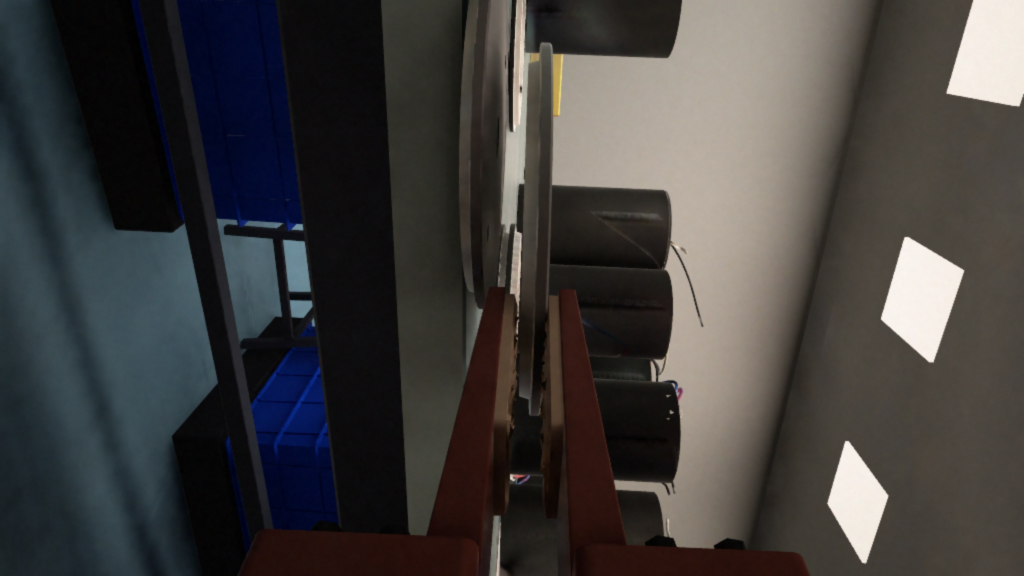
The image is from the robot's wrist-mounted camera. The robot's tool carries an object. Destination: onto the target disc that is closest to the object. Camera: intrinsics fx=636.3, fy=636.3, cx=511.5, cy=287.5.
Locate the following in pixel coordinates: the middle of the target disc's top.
[498, 138]
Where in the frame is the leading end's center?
[523, 233]
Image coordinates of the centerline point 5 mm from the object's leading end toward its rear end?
[542, 233]
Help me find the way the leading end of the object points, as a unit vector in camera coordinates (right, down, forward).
[-1.00, -0.03, 0.02]
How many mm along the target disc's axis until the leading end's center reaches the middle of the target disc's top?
8.4 mm
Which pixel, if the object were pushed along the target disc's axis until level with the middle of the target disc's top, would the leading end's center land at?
[492, 231]
